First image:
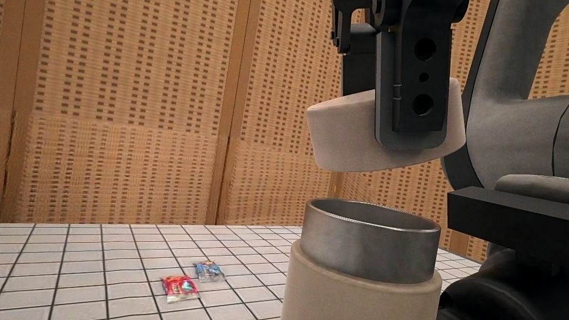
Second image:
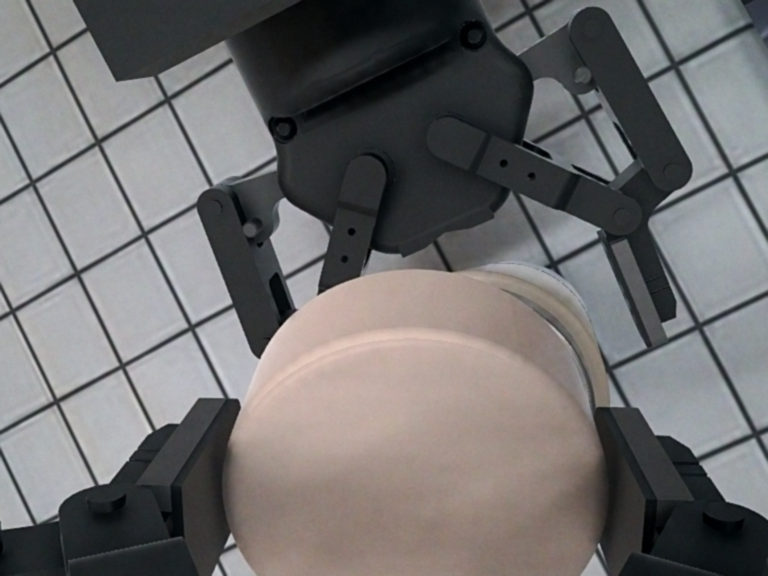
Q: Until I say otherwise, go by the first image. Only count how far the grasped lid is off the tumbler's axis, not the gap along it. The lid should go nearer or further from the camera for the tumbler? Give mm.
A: Nearer, 7.0 mm.
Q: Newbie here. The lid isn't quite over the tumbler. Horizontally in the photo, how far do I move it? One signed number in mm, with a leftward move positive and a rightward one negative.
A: +2.2 mm
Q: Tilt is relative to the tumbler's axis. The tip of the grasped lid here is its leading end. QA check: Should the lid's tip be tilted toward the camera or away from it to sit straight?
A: The tip should be tilted 15.3° toward the camera.
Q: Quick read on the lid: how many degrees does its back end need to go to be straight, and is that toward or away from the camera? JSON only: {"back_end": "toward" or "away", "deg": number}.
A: {"back_end": "away", "deg": 15.3}
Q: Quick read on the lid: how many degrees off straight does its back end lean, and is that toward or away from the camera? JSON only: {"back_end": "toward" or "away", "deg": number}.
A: {"back_end": "toward", "deg": 15.3}
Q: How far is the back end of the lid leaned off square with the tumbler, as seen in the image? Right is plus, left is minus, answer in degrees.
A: -17.4°
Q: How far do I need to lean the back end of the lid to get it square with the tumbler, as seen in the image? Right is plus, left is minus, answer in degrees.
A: 17.4°
